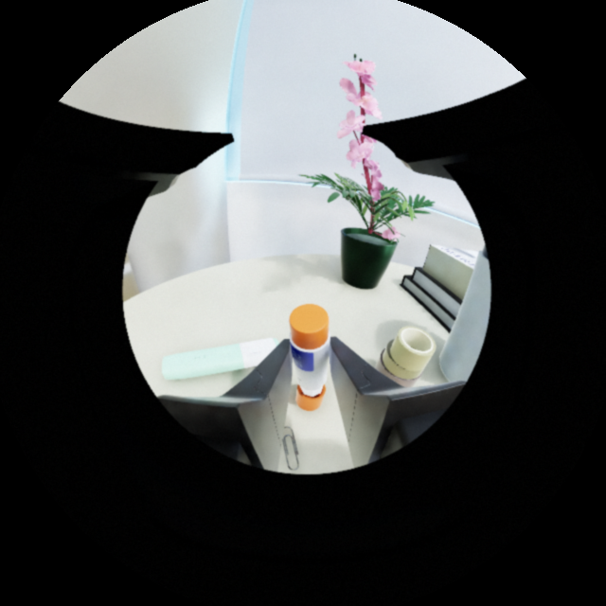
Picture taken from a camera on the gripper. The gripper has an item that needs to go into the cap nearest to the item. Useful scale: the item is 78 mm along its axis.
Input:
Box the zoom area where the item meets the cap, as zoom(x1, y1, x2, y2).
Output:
zoom(270, 310, 380, 420)
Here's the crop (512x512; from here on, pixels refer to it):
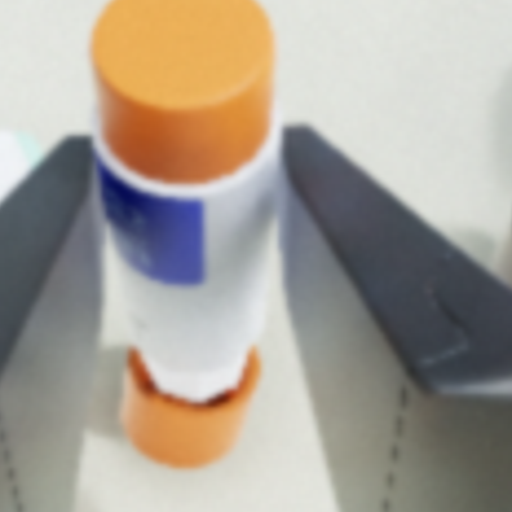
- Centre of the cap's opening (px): x=194, y=362
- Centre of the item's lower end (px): x=196, y=354
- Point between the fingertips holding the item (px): x=177, y=168
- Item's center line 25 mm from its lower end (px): x=193, y=284
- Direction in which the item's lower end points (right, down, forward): [0.05, 0.71, 0.71]
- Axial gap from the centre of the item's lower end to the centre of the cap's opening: 2.5 mm
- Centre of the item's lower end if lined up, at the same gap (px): x=196, y=353
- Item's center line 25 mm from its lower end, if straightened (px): x=216, y=256
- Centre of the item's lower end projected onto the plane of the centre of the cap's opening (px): x=194, y=363
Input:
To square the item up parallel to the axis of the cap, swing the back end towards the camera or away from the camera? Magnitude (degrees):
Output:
12.7° away
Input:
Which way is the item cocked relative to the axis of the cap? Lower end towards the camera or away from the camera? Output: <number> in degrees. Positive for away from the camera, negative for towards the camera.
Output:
12.7
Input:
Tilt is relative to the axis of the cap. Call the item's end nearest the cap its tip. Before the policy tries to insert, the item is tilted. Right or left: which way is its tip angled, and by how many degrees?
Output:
Right, 5.5 degrees
